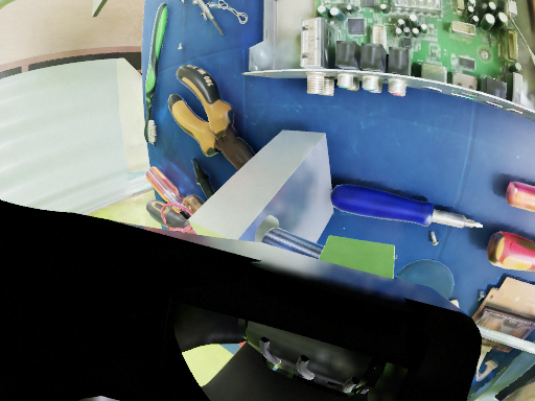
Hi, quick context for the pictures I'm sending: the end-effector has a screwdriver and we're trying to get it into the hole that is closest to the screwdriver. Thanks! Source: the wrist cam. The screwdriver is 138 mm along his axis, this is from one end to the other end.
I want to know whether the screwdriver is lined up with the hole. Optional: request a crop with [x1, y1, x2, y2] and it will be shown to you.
[210, 180, 320, 290]
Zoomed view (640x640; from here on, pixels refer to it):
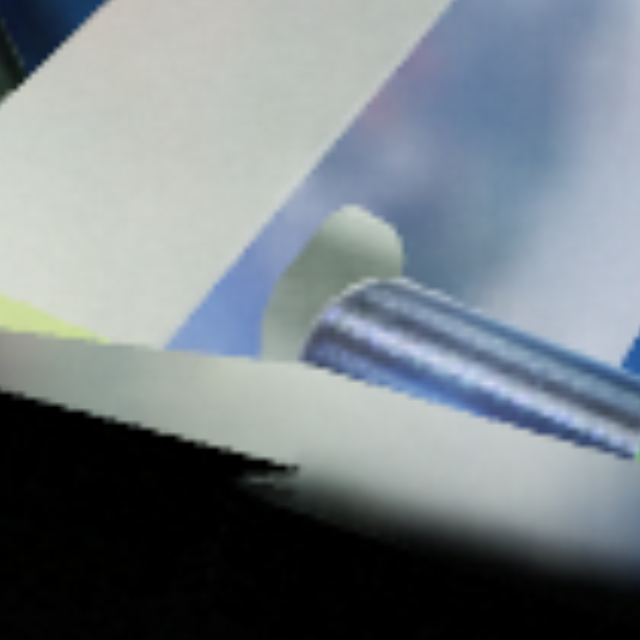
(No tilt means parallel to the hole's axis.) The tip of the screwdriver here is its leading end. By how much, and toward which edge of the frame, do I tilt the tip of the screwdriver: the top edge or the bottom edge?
5° toward the bottom edge
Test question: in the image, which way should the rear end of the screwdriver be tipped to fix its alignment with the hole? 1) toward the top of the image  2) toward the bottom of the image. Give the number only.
1
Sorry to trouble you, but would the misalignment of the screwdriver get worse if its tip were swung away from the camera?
Yes
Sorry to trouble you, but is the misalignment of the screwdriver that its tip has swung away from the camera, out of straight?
Yes
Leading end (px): (343, 360)
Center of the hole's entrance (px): (334, 328)
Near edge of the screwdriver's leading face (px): (289, 340)
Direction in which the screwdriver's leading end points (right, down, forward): [-0.72, -0.24, 0.66]
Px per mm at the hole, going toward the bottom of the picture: 13.0
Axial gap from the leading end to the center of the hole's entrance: 1 mm
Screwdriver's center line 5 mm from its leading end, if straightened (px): (398, 379)
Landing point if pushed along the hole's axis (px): (329, 354)
